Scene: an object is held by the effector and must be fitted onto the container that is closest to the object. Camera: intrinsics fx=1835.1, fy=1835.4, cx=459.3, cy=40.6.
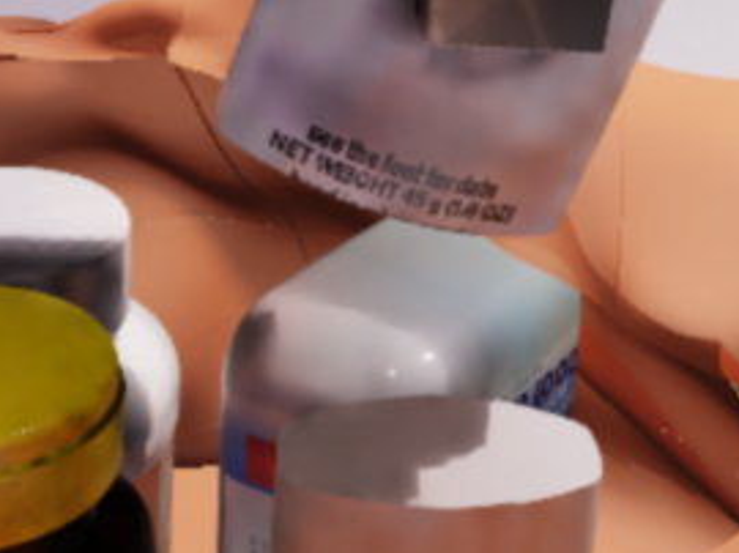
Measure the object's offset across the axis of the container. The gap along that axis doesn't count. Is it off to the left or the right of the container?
left
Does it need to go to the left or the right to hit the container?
right
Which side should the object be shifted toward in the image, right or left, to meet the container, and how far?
Right, 9 mm
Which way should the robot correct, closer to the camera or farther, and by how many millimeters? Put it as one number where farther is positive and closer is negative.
-19 mm
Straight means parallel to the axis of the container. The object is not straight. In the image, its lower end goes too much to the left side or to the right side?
left
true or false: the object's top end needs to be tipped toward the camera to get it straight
false
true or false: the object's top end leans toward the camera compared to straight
true
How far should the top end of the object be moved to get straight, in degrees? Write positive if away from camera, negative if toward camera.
+4°
